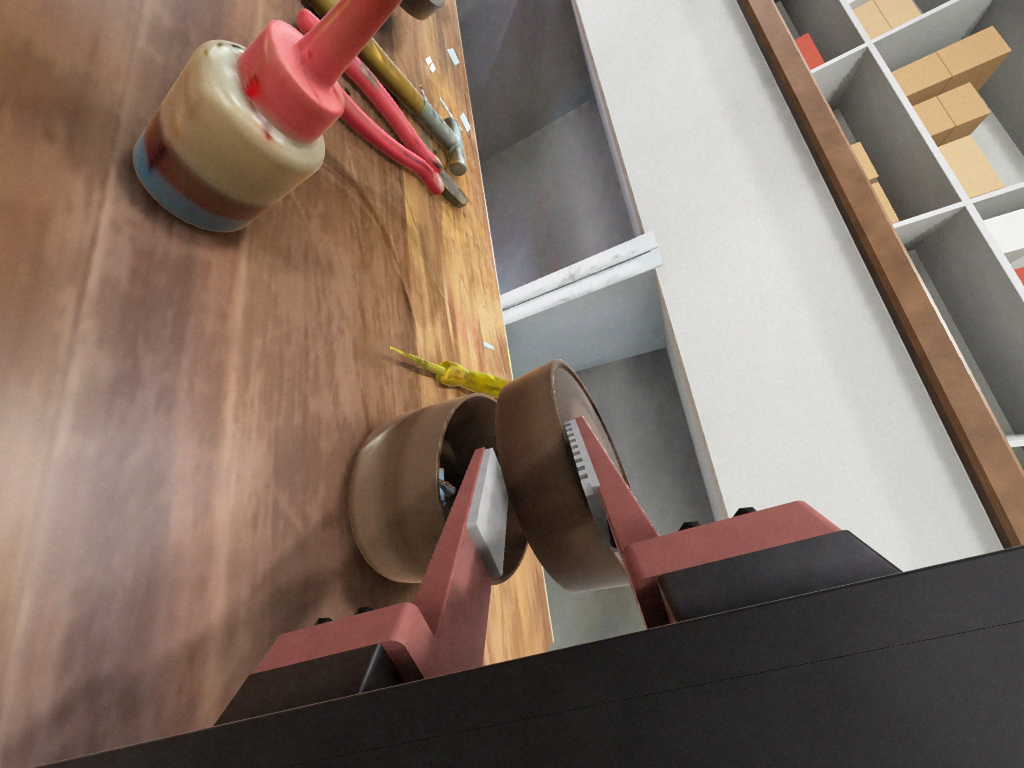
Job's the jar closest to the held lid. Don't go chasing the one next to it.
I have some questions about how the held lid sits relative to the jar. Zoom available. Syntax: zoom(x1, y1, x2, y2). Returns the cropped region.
zoom(350, 300, 770, 720)
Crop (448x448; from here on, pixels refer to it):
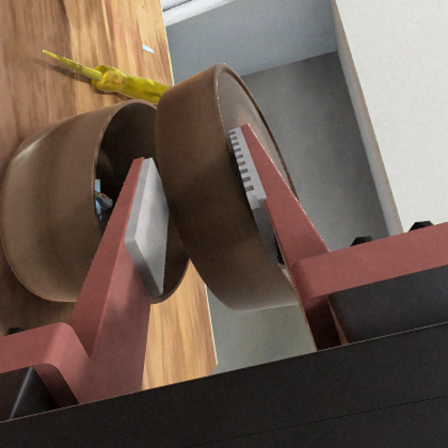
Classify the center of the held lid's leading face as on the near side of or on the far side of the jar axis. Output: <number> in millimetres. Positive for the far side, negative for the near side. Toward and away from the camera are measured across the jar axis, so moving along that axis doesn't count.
-6.1
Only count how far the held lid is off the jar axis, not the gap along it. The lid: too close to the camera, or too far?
Too close
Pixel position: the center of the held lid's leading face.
(214, 185)
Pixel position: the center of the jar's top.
(155, 192)
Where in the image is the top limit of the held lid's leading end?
(183, 88)
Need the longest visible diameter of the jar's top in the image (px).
207 px
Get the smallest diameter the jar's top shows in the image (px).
101 px
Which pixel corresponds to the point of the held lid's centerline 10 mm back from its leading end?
(234, 178)
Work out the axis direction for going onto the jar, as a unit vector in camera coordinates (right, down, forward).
[-0.88, 0.24, 0.40]
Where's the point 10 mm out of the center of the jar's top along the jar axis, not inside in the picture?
(172, 189)
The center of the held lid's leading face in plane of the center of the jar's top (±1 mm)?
no
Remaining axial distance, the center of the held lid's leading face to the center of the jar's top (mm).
34.3 mm
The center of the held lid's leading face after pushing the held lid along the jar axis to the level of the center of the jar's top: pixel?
(149, 194)
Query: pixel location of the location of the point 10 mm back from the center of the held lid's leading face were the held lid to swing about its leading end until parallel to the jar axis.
(235, 182)
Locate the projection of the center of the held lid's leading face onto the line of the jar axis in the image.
(218, 183)
